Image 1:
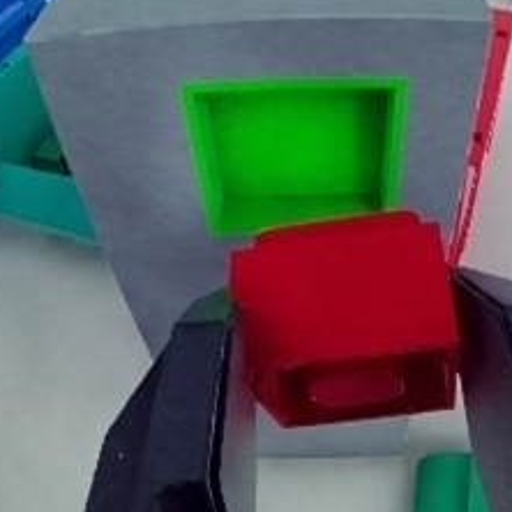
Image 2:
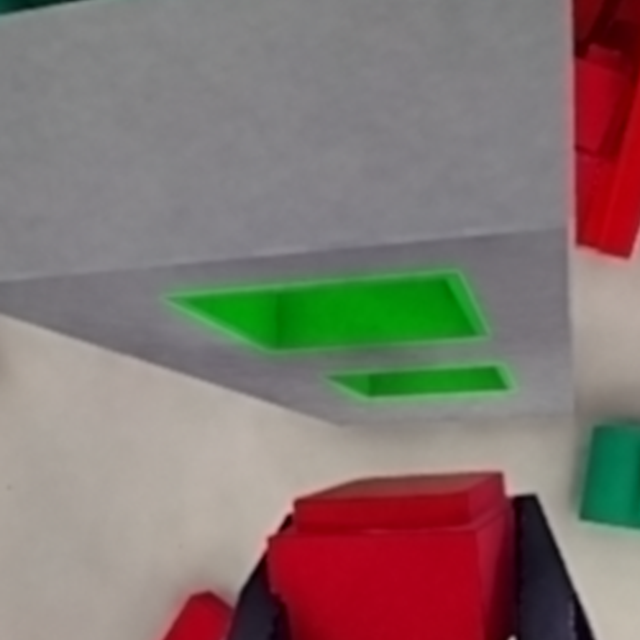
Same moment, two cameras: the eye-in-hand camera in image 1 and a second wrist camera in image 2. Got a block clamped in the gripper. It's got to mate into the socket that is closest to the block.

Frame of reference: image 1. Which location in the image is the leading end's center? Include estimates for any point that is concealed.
[345, 260]

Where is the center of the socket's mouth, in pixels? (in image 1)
[297, 164]

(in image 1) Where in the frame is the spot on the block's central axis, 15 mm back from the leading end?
[352, 343]

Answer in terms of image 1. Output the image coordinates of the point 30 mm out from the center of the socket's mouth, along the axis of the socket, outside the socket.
[294, 286]

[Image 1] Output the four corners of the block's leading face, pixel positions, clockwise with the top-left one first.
[248, 230], [419, 205], [425, 286], [286, 305]

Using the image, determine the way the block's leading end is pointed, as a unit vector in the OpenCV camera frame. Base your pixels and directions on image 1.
[-0.06, -0.89, 0.46]

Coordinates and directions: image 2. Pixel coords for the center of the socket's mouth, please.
[345, 319]

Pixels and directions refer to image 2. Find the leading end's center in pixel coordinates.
[402, 484]

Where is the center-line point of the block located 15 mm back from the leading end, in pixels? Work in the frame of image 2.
[411, 581]

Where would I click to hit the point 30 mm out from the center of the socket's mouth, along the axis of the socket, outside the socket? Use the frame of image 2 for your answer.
[349, 516]

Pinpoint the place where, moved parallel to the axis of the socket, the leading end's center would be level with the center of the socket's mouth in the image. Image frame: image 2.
[399, 314]

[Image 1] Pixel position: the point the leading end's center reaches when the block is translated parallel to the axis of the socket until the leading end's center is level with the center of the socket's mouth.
[341, 160]

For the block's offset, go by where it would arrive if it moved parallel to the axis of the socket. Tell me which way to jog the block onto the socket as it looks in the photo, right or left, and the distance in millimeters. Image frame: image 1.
Left, 9 millimeters

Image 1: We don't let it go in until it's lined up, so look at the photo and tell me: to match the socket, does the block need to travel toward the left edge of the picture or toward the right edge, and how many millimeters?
Toward the left edge, 9 mm

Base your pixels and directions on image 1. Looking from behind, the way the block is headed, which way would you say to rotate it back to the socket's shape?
Clockwise.

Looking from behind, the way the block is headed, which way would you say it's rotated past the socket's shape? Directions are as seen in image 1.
Counterclockwise.

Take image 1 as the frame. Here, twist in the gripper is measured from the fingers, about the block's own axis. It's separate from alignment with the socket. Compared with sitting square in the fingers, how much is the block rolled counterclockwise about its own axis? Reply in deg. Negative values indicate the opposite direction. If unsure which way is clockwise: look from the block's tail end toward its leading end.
+9

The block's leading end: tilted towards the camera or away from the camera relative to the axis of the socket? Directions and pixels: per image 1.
towards

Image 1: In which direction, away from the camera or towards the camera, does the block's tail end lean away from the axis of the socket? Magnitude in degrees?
9 degrees away

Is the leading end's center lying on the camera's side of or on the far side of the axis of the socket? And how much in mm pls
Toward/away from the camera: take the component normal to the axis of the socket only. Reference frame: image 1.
1 mm to the camera's side

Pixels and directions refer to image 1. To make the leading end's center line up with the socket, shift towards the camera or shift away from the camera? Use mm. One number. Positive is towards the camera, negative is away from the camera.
-1

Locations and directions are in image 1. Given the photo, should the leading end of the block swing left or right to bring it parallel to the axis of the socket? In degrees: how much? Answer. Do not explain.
3 degrees right

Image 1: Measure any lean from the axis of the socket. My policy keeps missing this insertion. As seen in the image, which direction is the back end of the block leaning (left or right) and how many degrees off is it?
Right, 3 degrees

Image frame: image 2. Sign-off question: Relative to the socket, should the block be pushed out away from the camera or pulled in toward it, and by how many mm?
Out away from the camera, 3 mm
